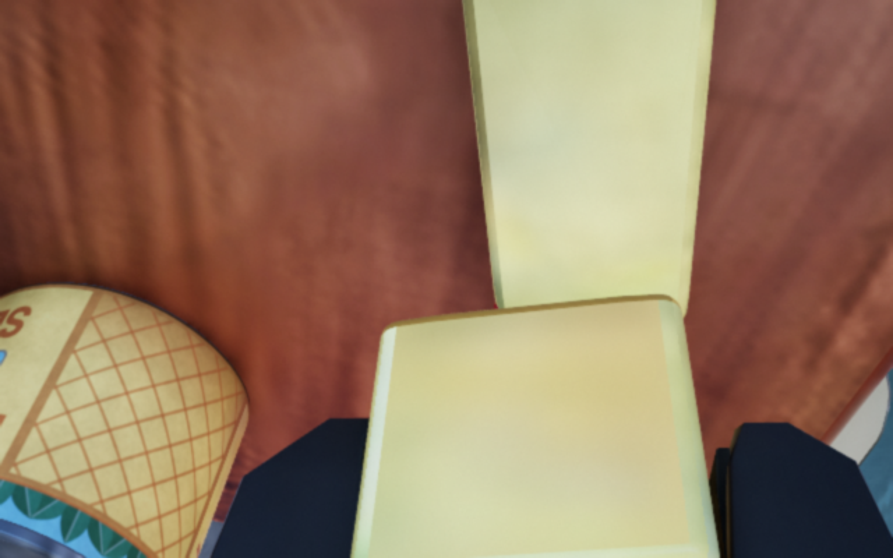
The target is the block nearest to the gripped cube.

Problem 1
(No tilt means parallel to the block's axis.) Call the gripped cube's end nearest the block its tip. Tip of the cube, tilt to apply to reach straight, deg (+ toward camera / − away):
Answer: 2°
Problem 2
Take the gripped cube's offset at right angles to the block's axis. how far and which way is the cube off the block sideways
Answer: 1.6 mm left
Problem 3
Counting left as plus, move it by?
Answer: -1.6 mm
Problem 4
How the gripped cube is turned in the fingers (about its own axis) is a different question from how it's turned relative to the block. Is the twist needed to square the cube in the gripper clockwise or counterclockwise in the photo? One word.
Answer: clockwise
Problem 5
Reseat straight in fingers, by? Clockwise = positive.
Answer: +7°
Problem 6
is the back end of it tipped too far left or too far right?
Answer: right
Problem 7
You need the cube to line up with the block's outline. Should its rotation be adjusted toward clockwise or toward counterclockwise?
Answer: It should be adjusted toward clockwise.
